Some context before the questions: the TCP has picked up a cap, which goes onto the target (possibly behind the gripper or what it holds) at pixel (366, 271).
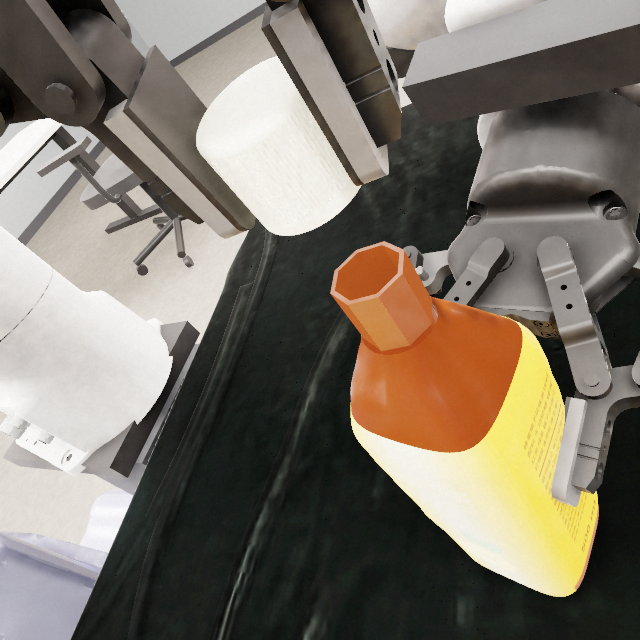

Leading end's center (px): (311, 187)
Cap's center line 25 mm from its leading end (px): (249, 101)
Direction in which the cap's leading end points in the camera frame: [0.49, 0.50, 0.71]
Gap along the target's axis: 30.2 mm
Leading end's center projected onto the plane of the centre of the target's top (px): (366, 272)

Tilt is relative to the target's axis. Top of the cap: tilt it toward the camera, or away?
Away
